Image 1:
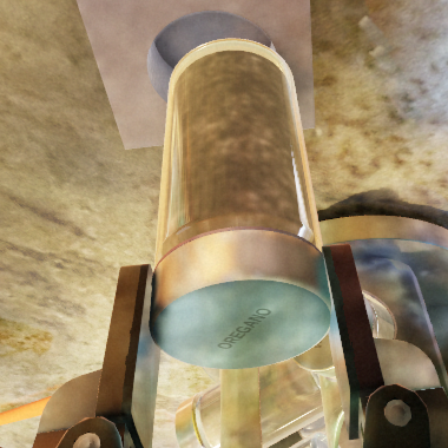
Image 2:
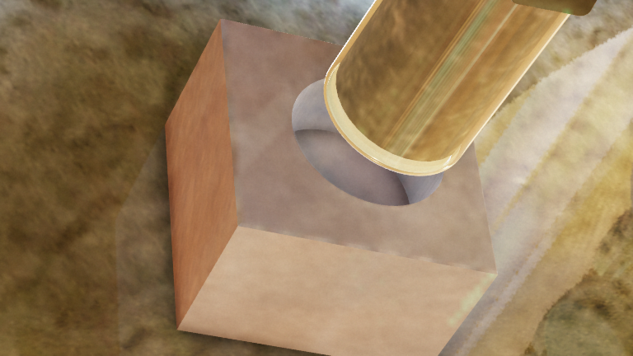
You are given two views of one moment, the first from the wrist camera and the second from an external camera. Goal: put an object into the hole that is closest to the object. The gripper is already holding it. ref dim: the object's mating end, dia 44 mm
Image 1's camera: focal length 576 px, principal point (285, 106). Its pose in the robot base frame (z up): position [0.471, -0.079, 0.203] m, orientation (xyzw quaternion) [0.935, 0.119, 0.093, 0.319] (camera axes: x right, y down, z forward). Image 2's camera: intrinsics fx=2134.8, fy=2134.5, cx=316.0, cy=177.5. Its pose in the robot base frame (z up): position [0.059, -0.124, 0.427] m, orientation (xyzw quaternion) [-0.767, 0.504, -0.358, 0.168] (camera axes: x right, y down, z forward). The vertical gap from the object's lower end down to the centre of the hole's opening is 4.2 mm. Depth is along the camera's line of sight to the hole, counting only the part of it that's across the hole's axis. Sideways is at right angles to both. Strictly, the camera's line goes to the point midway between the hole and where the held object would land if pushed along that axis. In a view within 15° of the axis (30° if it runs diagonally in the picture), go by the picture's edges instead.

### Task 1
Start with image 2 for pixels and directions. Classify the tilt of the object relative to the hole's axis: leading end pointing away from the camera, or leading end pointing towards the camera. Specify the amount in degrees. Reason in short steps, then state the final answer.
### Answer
If it were straight, the object would be seen about 49° from end-on
It's seen about 50° from end-on
Its rear end leans 50 - 49 = 1° away from the camera, so its leading end points towards the camera
So: towards, 1°
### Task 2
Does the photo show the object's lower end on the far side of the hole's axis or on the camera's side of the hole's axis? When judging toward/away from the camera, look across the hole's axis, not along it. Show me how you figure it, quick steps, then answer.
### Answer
Image 2: leading end at (390, 118), hole at (369, 139)
Image 1: leading end at (232, 85), hole at (213, 68)
Let g be the gap along the axis, d the offset away from image 2's camera, and s the offset to the right in image 2
s ≈ 1.9 mm
In image 2 it looks 8.3 mm out along the axis: 0.75 g + 0.67 d = 8.3
In image 1 it looks 6.6 mm across the axis (right is positive): 0.93 d - 0.36 s = 6.6
Solving: g = 4.1 mm, d = 7.8 mm
So: far side
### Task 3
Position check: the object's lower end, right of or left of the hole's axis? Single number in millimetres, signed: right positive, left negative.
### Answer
1.9
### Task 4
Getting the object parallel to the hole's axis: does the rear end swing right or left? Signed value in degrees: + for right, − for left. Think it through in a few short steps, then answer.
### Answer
Leading end at (390, 118)
30 mm back along its center line: (441, 48)
If it were straight, that would be at (435, 47)
The difference has a component of 5.1 px right
At about 3.72 px/mm, that's 5.1 / 3.72 = 1.4 mm
Its rear end leans asin(1.4 / 30) = 3° that way, so its leading end points left
So: -3
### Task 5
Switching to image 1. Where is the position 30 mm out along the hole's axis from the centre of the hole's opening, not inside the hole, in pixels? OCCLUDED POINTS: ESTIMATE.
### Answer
(213, 122)
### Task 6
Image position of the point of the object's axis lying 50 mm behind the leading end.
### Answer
(237, 193)
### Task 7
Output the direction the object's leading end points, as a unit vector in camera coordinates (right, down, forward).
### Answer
[-0.10, -0.66, 0.75]
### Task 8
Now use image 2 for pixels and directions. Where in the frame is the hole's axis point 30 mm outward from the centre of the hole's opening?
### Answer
(413, 69)
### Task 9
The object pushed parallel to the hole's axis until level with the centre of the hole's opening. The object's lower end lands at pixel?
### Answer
(384, 127)
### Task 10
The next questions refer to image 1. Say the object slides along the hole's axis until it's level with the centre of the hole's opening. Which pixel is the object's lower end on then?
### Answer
(231, 78)
